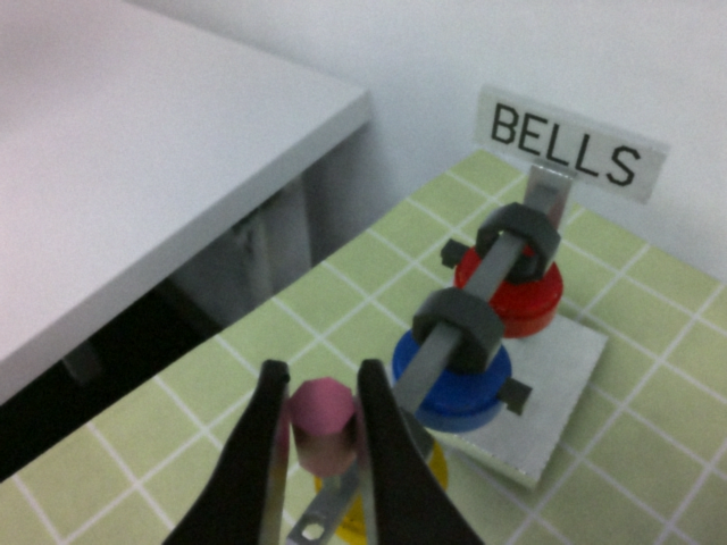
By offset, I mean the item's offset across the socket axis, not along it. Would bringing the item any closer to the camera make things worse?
No
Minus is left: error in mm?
7 mm
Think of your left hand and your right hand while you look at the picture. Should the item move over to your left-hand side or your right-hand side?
It should move over to the left-hand side.
